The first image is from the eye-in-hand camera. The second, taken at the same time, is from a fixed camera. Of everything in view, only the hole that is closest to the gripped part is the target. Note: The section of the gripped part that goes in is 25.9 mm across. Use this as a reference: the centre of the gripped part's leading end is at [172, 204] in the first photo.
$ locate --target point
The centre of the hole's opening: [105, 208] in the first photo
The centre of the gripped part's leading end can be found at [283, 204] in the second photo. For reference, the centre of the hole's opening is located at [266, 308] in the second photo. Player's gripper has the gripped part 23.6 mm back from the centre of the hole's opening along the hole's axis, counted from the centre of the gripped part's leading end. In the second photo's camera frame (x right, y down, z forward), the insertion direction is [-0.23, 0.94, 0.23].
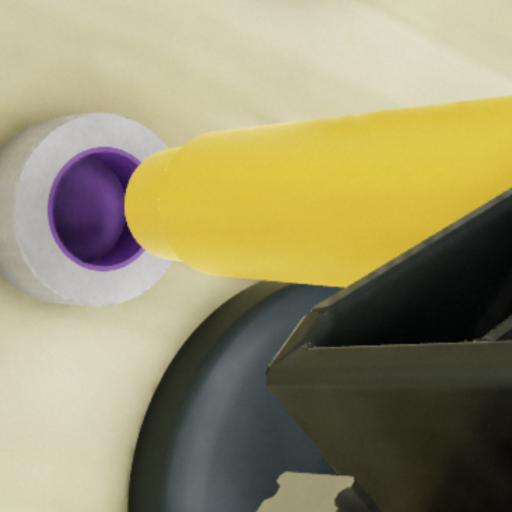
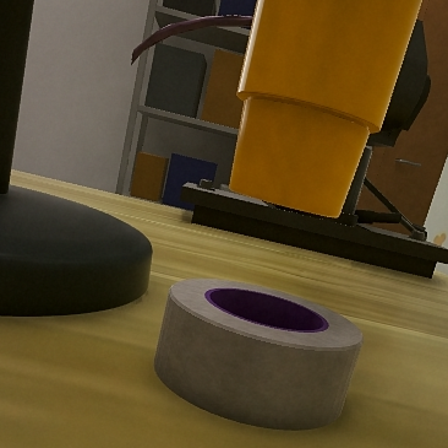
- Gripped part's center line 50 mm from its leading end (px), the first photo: [314, 201]
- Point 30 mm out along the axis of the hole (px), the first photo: [178, 206]
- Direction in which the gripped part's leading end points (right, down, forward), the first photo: [-0.71, 0.05, 0.70]
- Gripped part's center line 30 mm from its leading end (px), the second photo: [322, 57]
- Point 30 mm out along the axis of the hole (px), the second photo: [301, 176]
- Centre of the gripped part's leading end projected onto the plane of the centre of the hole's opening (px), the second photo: [256, 307]
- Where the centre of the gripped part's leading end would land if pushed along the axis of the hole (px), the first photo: [116, 205]

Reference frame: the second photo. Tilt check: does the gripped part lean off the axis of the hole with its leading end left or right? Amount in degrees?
Left, 1°

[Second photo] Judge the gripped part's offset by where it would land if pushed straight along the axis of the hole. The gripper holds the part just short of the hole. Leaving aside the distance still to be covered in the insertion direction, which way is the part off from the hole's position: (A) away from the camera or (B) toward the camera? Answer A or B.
B

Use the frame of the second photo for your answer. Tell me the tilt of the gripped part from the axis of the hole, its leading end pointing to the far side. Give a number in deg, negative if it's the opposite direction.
-1

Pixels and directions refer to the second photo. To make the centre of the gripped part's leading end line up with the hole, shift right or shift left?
Right

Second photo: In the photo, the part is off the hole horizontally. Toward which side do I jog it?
The right side
